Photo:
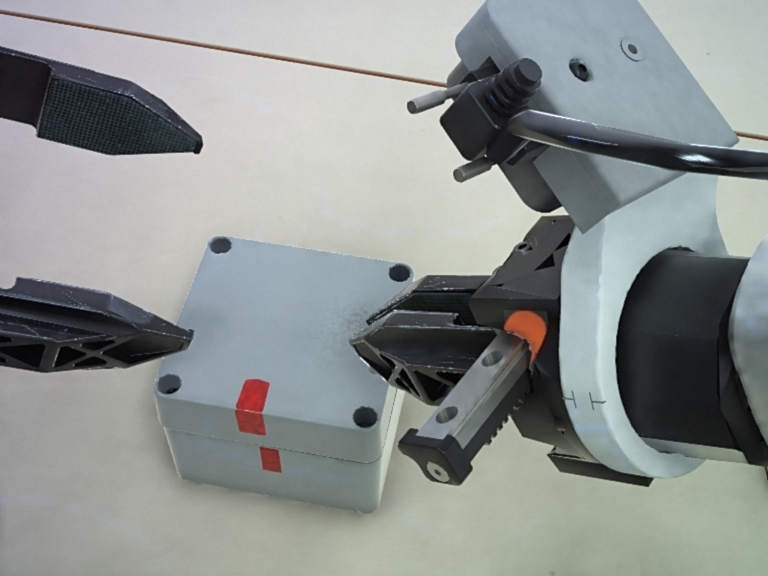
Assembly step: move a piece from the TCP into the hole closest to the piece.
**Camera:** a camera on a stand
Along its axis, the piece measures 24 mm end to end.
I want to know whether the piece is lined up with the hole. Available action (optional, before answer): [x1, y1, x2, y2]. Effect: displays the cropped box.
[310, 340, 430, 460]
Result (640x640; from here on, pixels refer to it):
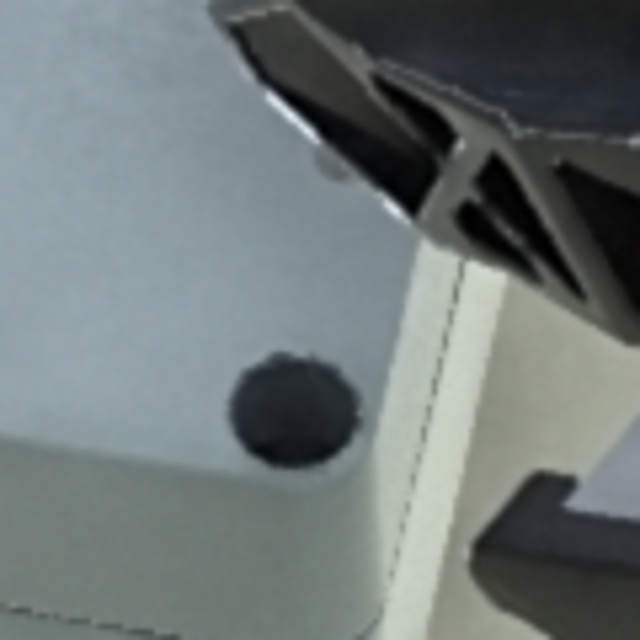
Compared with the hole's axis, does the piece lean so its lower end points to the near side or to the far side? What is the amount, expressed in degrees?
Hard to tell from this view: somewhere between 20° to the near side and 14° to the far side. I'd look again from closer, or from another side.
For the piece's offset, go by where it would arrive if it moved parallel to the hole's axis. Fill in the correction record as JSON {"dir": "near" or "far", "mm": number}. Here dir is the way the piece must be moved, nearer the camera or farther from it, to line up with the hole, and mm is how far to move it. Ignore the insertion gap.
{"dir": "near", "mm": 7.5}
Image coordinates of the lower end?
[344, 160]
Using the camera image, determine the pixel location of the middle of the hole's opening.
[293, 409]
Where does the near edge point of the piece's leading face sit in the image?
[344, 191]
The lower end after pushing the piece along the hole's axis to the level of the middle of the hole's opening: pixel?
[343, 308]
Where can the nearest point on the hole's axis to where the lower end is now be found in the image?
[293, 263]
